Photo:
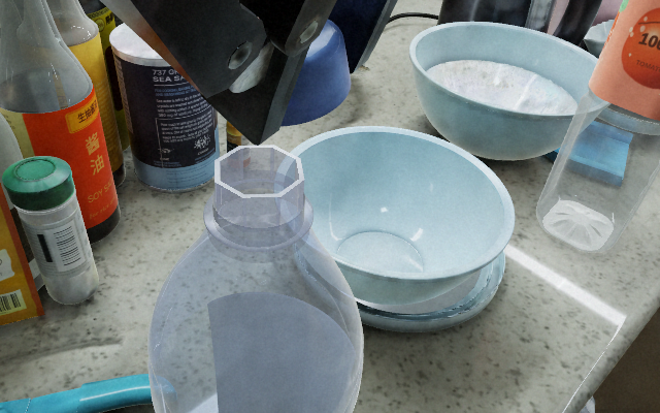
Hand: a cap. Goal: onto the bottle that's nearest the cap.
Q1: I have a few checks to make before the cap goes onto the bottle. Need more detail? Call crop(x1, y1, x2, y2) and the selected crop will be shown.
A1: crop(150, 40, 370, 260)
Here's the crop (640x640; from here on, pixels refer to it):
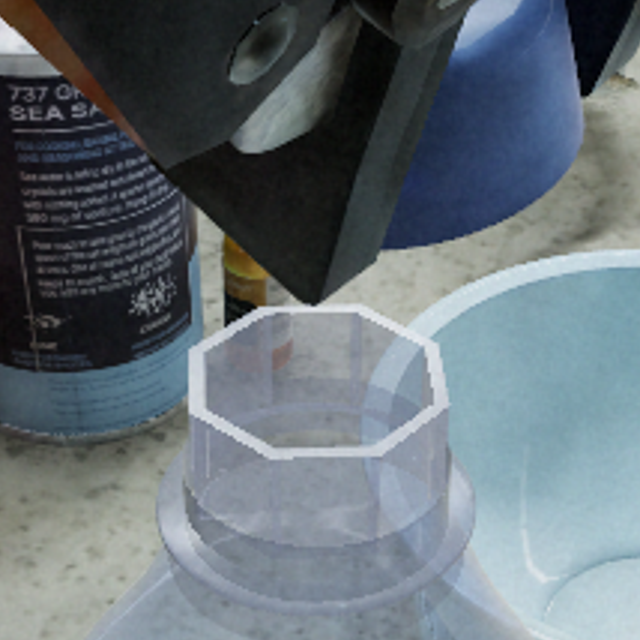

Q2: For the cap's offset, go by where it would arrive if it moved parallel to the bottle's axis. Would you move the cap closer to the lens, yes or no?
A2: Yes

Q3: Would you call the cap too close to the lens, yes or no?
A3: No

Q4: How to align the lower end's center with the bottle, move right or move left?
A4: left

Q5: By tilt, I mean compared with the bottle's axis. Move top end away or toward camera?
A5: away

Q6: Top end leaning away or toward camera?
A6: toward

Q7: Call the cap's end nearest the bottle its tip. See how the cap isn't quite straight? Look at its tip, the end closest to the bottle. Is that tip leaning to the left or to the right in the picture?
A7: Right

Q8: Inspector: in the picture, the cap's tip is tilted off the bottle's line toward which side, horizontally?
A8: Right
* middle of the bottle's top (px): x=318, y=376
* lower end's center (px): x=413, y=147
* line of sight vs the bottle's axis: 54°
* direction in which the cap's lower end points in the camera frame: [0.13, 0.70, 0.70]
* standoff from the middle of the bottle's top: 22.2 mm
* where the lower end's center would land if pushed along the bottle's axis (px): x=404, y=344
